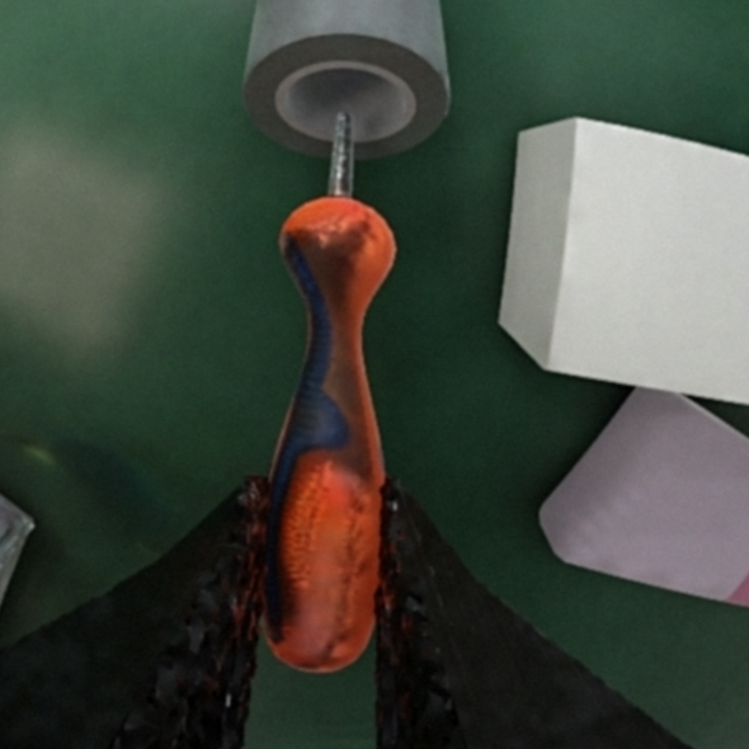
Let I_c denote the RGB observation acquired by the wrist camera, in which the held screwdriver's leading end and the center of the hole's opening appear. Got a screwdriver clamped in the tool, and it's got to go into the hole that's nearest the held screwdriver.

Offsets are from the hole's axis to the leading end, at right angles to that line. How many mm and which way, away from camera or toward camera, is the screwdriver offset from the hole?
2.5 mm away from the camera.

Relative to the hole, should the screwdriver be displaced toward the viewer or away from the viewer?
Toward the viewer

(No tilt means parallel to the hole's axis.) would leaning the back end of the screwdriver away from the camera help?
no

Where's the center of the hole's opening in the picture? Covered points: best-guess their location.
(345, 105)

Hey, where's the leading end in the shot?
(345, 115)

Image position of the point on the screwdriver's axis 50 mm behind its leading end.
(331, 391)

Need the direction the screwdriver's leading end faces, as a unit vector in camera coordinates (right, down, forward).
[0.05, -1.00, 0.06]

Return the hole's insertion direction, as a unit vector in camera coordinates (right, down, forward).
[0.05, -0.95, 0.31]

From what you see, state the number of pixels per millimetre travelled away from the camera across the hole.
3.4

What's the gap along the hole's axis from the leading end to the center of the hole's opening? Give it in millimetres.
0.3 mm

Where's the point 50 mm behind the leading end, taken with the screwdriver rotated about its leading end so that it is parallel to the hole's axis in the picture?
(335, 389)

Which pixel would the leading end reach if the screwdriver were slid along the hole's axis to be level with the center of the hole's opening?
(345, 113)

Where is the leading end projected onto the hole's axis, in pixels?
(345, 106)

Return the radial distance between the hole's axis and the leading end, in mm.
2.5 mm
